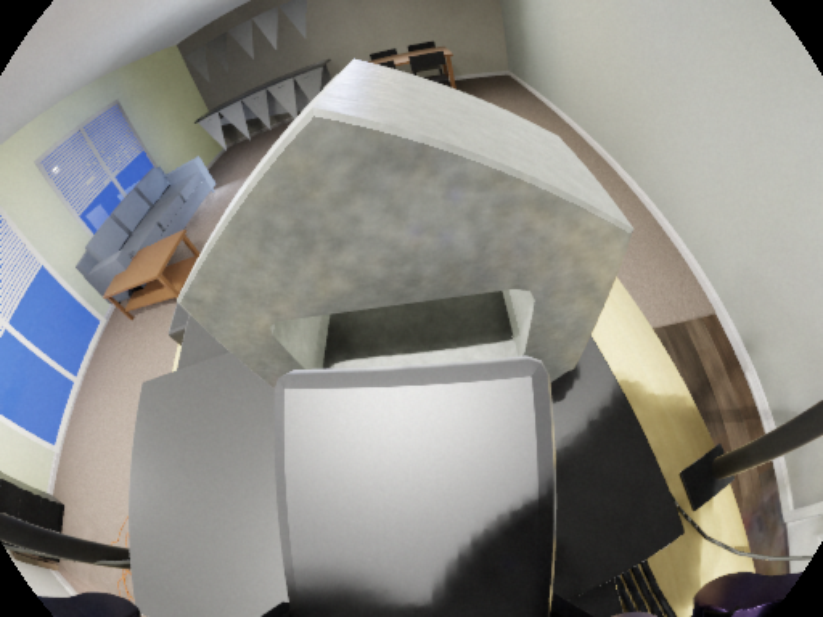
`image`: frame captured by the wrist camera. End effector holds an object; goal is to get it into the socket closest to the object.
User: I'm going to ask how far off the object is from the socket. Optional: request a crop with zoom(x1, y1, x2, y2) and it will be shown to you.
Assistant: zoom(170, 127, 660, 617)
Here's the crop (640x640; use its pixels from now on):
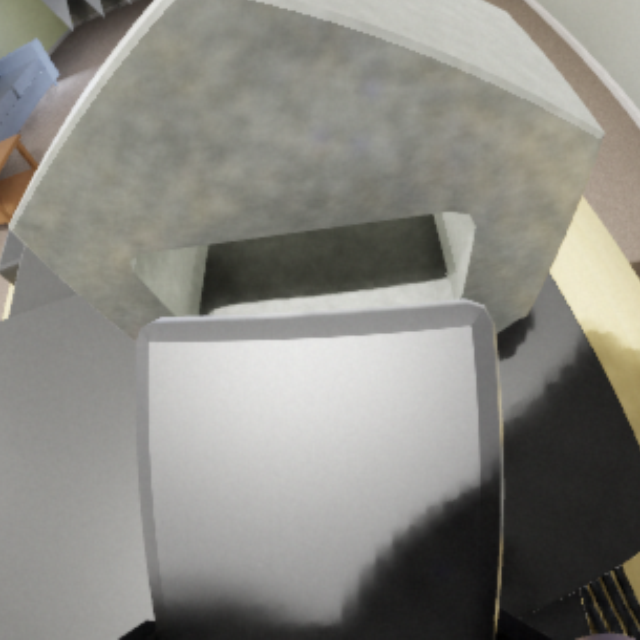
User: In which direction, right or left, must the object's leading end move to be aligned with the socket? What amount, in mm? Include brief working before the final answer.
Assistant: Leading end at (315, 319), socket at (305, 286)
Gap along the axis ≈ 6.7 mm
Pushed straight in, it lands at (314, 290)
Its miss has a component of 8.4 px right
Scale that way ≈ 4.87 px/mm
Offset = 8.4 / 4.87 = 1.7 mm
Final answer: left, 1.7 mm
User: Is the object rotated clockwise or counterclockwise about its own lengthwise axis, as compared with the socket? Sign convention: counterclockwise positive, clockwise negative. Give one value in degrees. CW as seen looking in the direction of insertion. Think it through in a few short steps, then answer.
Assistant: Across its leading end, its midline runs from (174, 324) to (470, 306)
Matched to the socket, that would run from (175, 324) to (471, 306)
So it's rolled about 1° clockwise
Final answer: -1
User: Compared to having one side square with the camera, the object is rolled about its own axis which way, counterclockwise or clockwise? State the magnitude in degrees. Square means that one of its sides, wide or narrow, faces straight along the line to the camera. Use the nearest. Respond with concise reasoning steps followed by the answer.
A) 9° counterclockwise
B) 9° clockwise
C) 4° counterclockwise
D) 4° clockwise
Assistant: Across its leading end, its midline runs from (174, 324) to (470, 306)
Square to the camera, that would run from (165, 321) to (464, 310)
So it's rolled about 9° counterclockwise
Final answer: A
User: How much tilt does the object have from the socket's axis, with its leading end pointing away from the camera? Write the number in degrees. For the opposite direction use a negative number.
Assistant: -19
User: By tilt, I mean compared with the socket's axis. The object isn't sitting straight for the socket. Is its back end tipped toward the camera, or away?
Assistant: Away
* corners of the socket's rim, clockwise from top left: (120, 257), (478, 207), (460, 306), (193, 334)
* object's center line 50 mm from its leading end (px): (324, 558)
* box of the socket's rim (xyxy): [120, 207, 478, 334]
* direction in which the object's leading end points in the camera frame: [-0.04, -0.95, 0.31]
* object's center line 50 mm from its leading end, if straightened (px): (321, 582)
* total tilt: 19°
